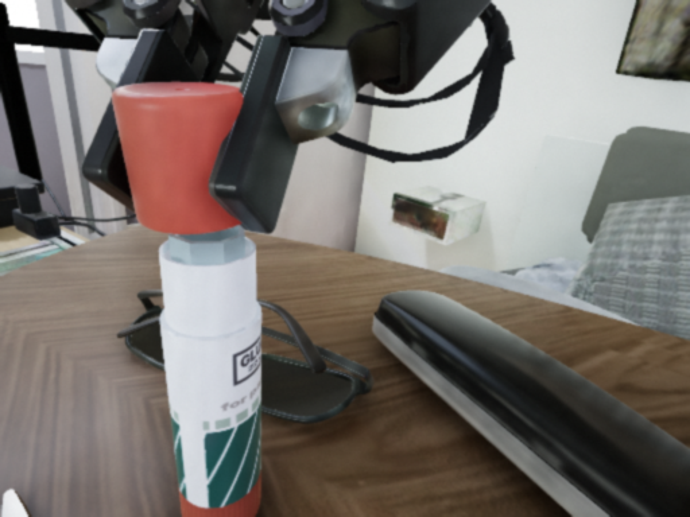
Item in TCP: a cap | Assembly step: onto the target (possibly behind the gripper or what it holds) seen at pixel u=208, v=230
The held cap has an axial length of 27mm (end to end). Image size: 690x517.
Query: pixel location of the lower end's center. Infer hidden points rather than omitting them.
[199, 210]
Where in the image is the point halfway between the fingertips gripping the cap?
[182, 206]
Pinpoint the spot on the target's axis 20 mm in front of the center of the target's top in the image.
[203, 148]
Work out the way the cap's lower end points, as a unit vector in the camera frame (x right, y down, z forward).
[-0.04, 0.88, 0.48]
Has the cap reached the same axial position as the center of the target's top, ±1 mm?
no
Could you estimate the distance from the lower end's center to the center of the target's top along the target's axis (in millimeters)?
6.5 mm
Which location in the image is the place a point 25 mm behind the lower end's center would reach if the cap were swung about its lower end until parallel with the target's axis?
[192, 95]
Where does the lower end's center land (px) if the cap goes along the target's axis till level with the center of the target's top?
[200, 236]
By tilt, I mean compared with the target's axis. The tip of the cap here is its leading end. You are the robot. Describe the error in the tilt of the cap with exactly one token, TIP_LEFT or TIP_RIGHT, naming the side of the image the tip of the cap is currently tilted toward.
TIP_RIGHT
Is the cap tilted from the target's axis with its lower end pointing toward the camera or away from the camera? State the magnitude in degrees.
away, 4.3°
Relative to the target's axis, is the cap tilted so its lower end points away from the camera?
yes
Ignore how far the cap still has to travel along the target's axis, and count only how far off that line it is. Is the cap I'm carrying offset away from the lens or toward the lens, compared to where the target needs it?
It's offset toward the lens.
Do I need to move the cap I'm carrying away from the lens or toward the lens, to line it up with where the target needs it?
I need to move it away from the lens.
